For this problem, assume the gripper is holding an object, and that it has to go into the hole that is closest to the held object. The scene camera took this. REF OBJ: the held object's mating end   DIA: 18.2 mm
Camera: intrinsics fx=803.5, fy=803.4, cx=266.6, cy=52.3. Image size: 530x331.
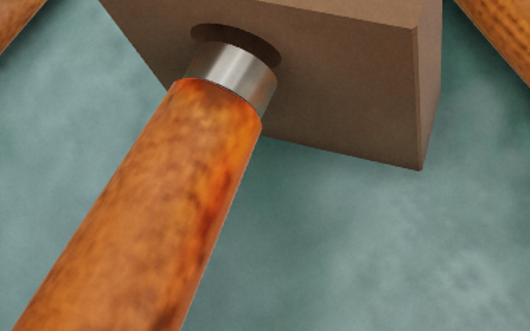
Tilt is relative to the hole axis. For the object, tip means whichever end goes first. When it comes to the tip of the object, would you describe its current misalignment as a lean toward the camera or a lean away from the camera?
Away

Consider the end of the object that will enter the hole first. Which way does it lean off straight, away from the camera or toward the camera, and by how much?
Away from the camera, 4°

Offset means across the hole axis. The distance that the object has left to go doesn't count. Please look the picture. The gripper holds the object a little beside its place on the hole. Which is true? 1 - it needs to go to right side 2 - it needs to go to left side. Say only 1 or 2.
2

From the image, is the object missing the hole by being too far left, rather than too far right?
No

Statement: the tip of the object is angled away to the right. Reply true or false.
true
